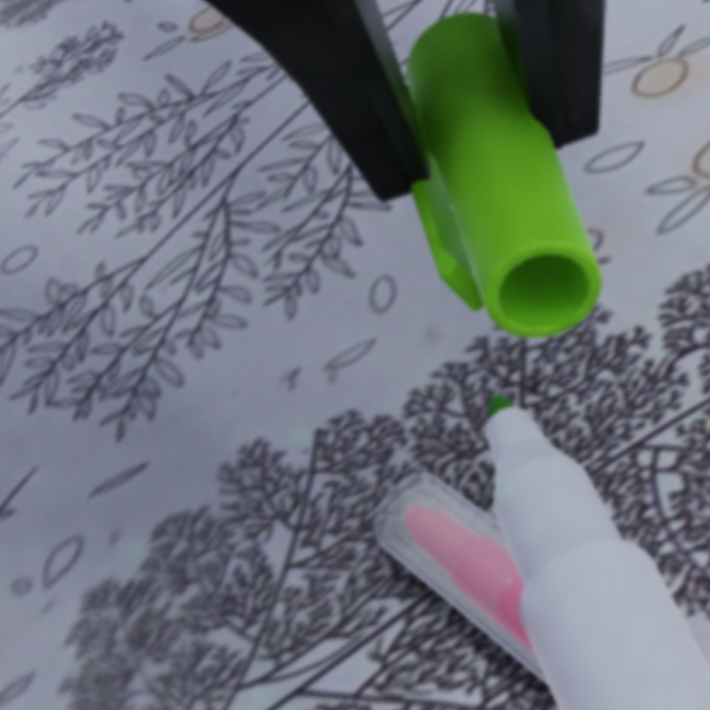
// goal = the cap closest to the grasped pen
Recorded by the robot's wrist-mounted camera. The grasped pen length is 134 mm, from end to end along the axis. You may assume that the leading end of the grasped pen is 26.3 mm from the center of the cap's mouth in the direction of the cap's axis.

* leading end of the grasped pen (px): x=495, y=397
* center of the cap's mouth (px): x=543, y=291
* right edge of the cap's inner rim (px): x=586, y=277
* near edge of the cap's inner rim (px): x=532, y=257
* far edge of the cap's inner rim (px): x=553, y=325
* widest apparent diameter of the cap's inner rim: 91 px
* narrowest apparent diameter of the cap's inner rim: 70 px
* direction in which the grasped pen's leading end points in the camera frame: [-0.23, -0.66, 0.72]
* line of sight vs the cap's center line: 38.7°
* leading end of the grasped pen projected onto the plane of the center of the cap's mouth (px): x=438, y=210

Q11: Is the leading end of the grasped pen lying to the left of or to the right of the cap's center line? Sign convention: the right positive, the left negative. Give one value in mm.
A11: -6.7

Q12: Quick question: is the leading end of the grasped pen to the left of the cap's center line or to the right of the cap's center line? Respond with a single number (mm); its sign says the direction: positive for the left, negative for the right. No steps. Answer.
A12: 6.7

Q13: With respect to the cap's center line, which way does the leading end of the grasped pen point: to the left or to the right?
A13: left

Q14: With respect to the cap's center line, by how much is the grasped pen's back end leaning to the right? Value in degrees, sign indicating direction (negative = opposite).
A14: 5.6

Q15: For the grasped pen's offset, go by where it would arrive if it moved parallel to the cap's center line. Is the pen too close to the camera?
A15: Yes.

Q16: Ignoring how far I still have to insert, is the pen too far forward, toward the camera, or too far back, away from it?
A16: It's too far forward.
